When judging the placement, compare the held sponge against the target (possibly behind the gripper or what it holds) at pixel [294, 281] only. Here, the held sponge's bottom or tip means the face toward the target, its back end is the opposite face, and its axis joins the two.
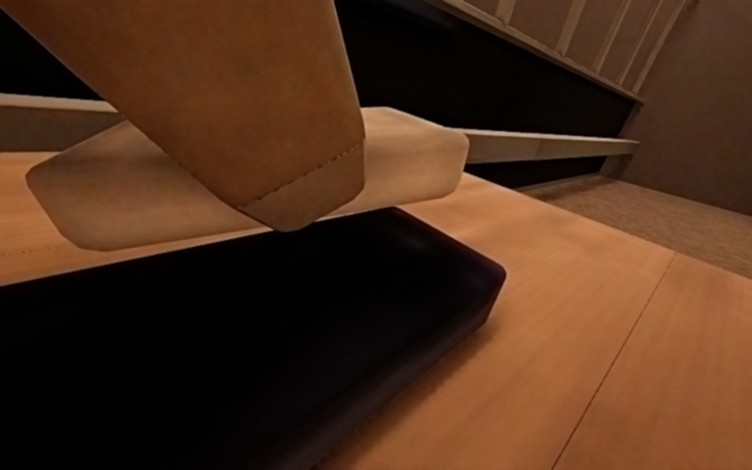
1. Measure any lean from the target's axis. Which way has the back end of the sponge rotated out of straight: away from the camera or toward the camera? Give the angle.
Toward the camera, 2.3°

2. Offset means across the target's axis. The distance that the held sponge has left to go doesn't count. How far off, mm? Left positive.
1 mm

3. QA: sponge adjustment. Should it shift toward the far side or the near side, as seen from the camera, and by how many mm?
Near side, 35 mm

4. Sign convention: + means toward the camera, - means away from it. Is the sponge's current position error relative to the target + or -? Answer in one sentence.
The error is -.

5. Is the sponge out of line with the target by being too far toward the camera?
No

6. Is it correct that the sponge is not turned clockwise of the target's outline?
No

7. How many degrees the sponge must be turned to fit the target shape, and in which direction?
19.9° counterclockwise

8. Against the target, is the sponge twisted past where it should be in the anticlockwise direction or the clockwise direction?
clockwise

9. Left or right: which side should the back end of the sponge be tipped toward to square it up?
Right

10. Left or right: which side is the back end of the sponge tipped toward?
Left
